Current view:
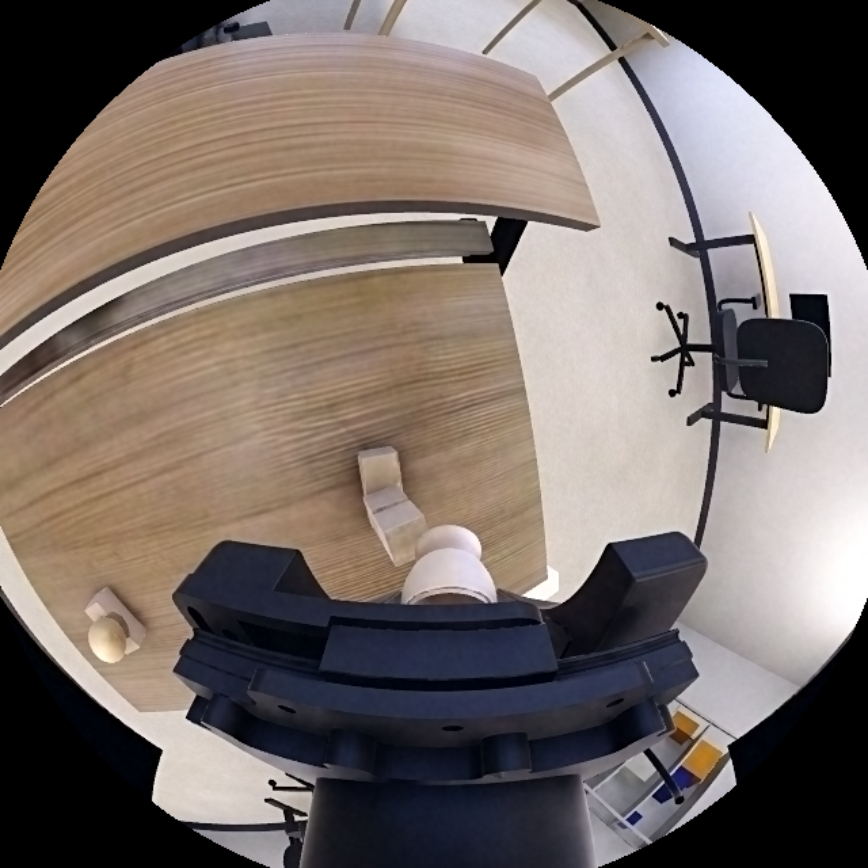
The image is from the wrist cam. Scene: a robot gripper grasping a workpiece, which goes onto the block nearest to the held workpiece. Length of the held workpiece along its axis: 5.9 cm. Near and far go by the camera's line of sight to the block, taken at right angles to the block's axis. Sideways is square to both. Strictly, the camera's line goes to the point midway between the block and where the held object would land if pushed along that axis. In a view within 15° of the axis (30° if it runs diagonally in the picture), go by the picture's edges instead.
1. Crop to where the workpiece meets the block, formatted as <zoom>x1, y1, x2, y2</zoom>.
<zoom>320, 430, 540, 650</zoom>
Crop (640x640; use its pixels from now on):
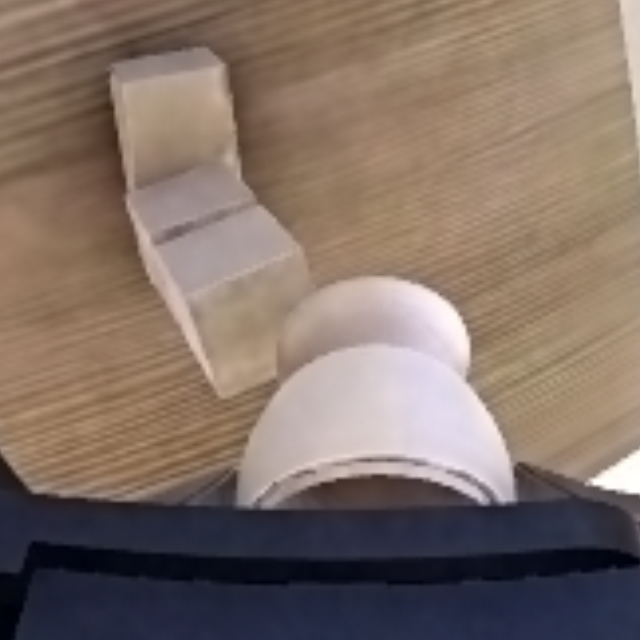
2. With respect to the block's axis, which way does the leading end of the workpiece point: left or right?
right
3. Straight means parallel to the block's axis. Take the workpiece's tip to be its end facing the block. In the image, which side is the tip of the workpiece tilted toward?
Right
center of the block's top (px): (262, 328)
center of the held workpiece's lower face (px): (372, 355)
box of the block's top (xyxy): [182, 248, 335, 402]
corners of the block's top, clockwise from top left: (182, 299), (304, 248), (335, 352), (222, 402)
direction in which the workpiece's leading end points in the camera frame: [0.02, -0.26, 0.97]
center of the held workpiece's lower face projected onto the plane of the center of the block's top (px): (332, 313)
